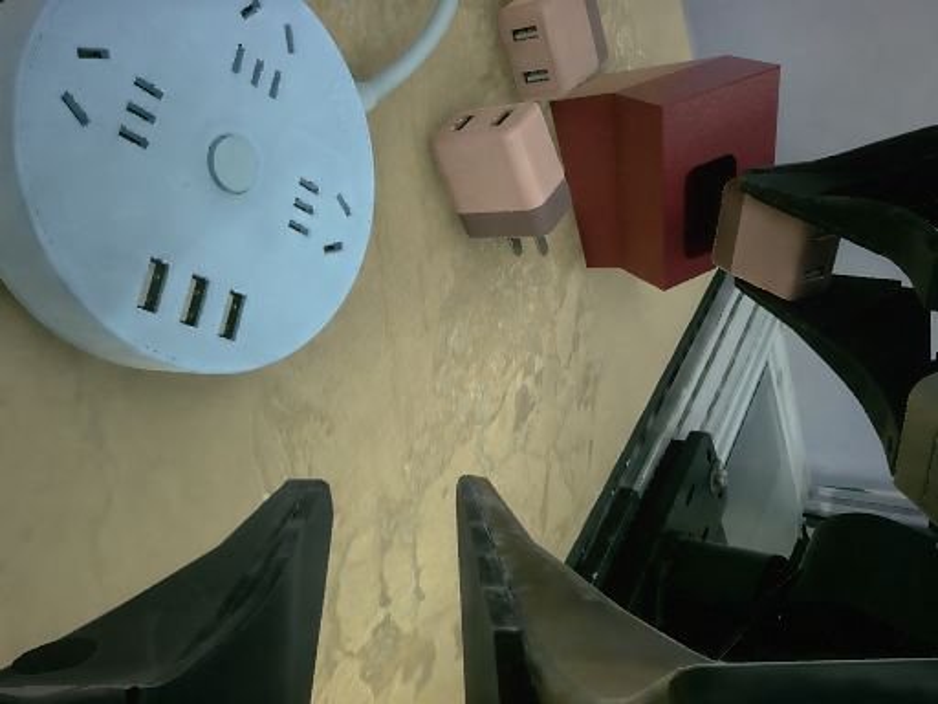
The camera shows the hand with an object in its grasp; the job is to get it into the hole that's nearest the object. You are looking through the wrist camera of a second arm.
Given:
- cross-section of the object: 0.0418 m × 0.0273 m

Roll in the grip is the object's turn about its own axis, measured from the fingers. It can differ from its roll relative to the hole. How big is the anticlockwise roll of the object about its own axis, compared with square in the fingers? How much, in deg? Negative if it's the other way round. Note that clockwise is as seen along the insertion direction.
-10.5

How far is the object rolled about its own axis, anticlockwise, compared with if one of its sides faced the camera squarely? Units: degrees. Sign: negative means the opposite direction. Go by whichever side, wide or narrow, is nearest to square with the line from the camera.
24.9

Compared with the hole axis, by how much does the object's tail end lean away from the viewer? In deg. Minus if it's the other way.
0.5

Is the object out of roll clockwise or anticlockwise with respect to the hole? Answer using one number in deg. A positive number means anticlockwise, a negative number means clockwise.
-9.3

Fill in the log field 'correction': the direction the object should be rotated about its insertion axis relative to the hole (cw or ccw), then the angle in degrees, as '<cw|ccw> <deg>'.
ccw 9.3

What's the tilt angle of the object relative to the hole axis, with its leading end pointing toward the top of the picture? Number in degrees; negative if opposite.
1.5

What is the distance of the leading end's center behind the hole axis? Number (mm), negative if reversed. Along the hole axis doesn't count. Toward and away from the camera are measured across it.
-0.3
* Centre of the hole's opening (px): [710, 207]
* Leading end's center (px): [711, 207]
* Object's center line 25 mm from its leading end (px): [752, 225]
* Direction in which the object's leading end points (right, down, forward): [-0.49, -0.44, 0.76]
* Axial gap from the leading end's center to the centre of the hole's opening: 1.1 mm
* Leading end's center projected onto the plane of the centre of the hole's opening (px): [710, 207]
